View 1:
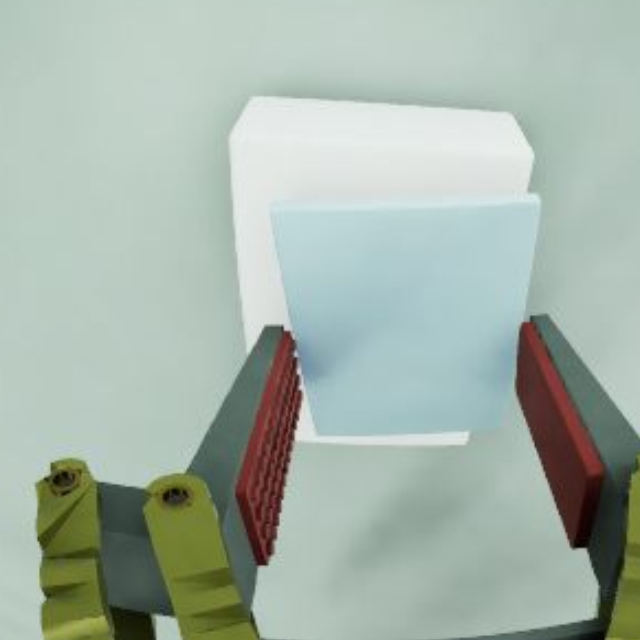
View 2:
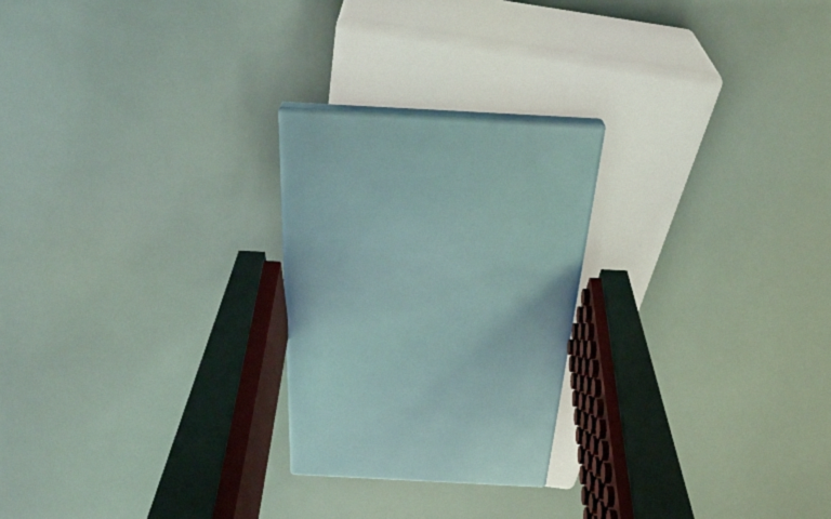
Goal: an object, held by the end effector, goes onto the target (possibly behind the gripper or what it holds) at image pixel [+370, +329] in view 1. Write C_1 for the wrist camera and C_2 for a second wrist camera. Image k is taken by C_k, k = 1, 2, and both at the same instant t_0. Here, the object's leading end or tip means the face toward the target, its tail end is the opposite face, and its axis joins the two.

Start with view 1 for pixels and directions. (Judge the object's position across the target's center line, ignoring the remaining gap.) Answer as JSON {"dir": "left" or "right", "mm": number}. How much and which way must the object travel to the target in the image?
{"dir": "left", "mm": 9.3}

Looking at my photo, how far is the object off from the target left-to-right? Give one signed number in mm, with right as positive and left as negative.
+9.3 mm

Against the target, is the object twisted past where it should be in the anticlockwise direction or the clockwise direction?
anticlockwise

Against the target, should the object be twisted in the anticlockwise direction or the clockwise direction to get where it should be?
clockwise

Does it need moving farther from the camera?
Yes.

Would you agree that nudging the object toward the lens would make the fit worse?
Yes

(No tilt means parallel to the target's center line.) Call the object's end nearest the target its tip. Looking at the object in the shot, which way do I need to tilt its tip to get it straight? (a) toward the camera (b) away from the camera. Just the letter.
b
